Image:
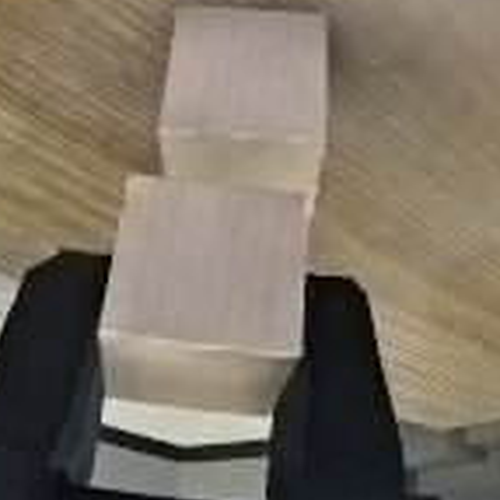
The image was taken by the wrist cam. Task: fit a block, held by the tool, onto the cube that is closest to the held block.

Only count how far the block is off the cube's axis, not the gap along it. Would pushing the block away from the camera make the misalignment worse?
No
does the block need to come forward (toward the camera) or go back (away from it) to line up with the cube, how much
back, 5.3 mm
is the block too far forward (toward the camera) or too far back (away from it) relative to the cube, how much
too far forward, 5.3 mm
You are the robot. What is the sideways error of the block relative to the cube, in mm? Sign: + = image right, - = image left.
-4.5 mm
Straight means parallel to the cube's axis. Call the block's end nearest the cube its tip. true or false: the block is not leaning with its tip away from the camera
false
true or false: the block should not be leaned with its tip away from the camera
true
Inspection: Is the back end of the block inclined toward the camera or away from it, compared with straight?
The back end is inclined 5° toward the camera.
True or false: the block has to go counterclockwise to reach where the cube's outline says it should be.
True.
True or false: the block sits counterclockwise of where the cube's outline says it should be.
False.
